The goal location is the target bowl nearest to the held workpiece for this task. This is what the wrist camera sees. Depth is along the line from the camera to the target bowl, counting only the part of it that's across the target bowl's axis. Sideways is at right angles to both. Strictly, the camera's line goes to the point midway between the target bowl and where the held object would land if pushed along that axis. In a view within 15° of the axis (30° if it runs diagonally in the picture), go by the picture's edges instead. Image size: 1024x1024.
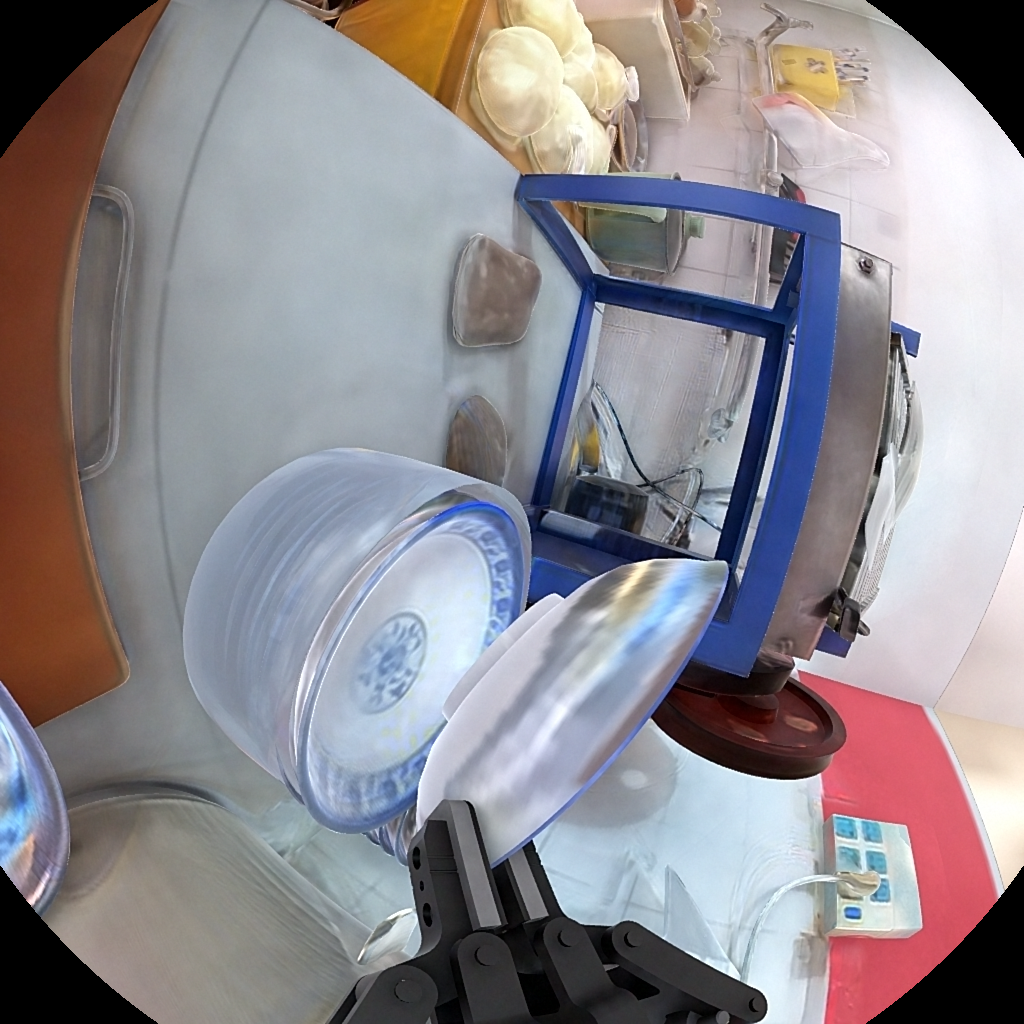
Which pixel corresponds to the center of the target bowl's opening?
(440, 681)
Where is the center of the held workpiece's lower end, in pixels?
(502, 656)
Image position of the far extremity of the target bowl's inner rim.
(489, 698)
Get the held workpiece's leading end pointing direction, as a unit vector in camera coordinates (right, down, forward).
[-0.73, -0.58, 0.36]
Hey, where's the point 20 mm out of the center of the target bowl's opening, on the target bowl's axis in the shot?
(475, 699)
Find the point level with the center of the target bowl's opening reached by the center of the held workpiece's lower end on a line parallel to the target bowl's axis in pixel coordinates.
(446, 630)
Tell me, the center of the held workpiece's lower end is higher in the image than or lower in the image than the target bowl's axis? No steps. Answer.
Higher
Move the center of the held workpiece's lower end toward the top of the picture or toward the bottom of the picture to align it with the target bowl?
Down
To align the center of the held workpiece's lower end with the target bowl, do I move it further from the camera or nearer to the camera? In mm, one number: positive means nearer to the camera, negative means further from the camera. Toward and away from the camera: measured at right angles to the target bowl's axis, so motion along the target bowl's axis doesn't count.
-20.1
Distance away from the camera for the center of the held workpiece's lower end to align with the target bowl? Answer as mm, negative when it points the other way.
20.1
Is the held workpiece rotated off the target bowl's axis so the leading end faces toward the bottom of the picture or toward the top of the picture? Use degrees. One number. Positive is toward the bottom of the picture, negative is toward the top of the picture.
-18
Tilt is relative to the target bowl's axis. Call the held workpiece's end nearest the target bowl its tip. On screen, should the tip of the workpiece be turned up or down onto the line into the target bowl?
down
